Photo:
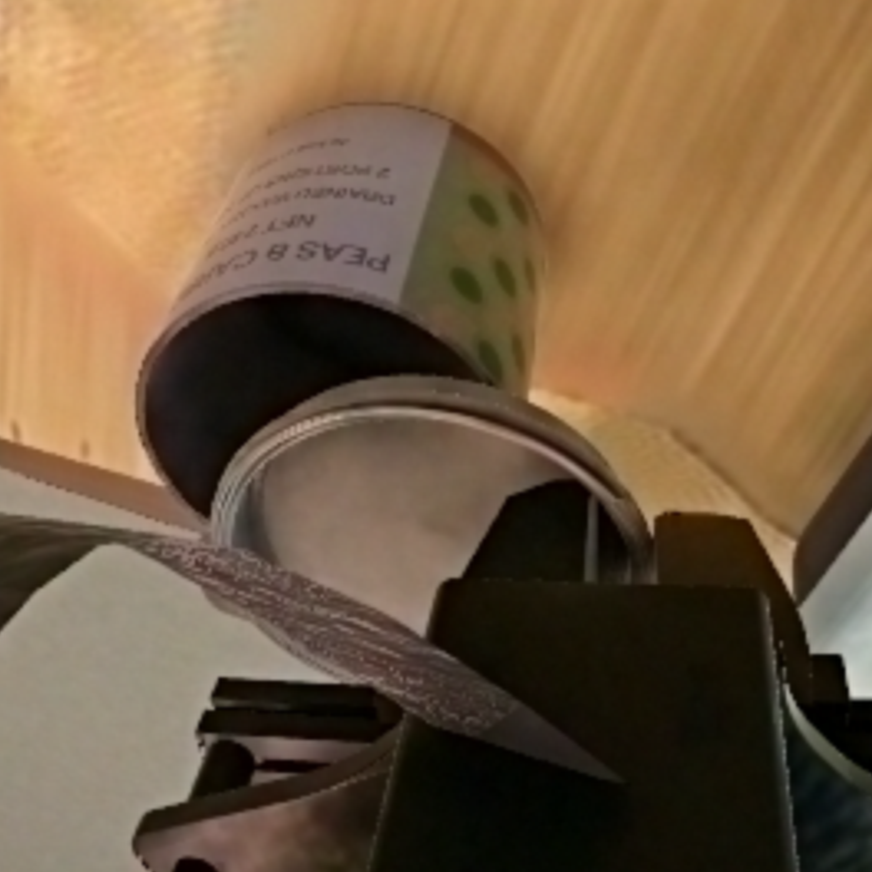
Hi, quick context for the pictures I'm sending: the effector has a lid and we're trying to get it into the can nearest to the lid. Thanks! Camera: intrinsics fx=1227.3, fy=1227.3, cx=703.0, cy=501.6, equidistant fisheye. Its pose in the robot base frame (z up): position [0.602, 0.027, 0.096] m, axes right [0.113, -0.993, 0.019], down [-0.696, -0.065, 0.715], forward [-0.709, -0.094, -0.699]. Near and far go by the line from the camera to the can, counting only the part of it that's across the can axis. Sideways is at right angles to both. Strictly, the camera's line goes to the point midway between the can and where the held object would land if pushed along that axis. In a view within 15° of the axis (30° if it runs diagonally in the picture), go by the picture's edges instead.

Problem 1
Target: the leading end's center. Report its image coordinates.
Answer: x=437, y=527
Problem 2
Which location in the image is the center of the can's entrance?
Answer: x=323, y=446
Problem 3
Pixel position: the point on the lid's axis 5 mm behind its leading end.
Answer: x=432, y=552
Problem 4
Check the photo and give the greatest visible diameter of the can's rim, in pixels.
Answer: 373 px
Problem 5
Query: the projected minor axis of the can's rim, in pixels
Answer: 268 px
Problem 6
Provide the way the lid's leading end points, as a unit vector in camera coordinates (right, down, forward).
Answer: [-0.02, -0.70, 0.71]
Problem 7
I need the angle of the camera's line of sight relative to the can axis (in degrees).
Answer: 45 degrees
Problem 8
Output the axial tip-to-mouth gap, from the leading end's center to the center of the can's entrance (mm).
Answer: 14.6 mm
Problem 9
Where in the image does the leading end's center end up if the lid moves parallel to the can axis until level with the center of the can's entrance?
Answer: x=449, y=459
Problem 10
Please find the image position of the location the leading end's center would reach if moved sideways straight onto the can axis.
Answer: x=304, y=513
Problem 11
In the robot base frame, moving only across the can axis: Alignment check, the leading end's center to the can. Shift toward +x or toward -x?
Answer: +x
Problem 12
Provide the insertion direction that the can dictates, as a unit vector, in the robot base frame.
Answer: [0.00, 0.00, -1.00]
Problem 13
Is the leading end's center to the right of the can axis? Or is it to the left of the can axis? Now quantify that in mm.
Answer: right, 19.9 mm
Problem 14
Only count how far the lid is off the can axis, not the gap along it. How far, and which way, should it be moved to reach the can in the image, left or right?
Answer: 19.9 mm left
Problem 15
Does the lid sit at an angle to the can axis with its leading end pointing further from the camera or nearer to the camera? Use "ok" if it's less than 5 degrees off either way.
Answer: ok
